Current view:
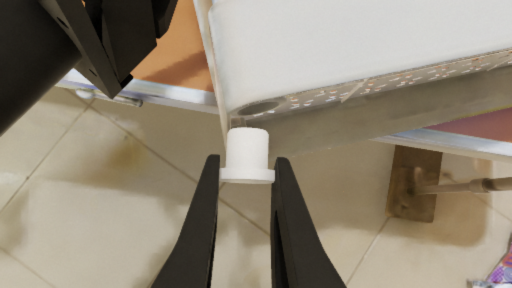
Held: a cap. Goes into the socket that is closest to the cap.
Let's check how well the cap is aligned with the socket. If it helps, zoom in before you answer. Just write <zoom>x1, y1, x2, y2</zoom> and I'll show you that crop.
<zoom>190, 70, 310, 190</zoom>
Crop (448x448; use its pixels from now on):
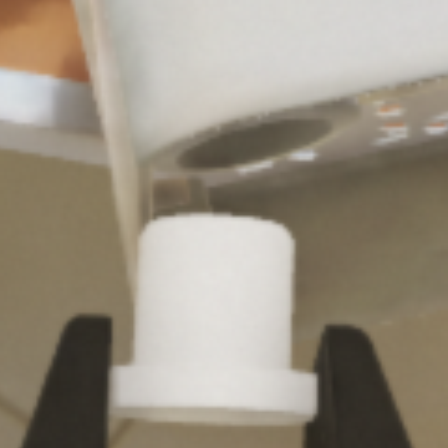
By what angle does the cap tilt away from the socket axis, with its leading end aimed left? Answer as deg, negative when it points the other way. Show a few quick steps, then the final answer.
Leading end at (217, 228)
10 mm back along its center line: (212, 345)
If it were straight, that would be at (243, 343)
The difference has a component of 30.6 px left
At about 11.94 px/mm, that's 30.6 / 11.94 = 2.6 mm
Its back end leans asin(2.6 / 10) = 15° that way, so its leading end points right
So: -15
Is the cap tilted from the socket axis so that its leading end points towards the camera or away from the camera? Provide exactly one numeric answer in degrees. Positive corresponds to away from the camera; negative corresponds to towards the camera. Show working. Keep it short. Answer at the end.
If it were straight, the cap would be seen about 81° from end-on
It's seen about 79° from end-on
Its back end leans 81 - 79 = 2° towards the camera, so its leading end points away from the camera
So: 2
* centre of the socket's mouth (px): (254, 143)
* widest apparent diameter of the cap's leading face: 153 px
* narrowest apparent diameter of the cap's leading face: 28 px
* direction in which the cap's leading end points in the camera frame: [0.04, -0.99, 0.15]
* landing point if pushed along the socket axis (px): (200, 155)
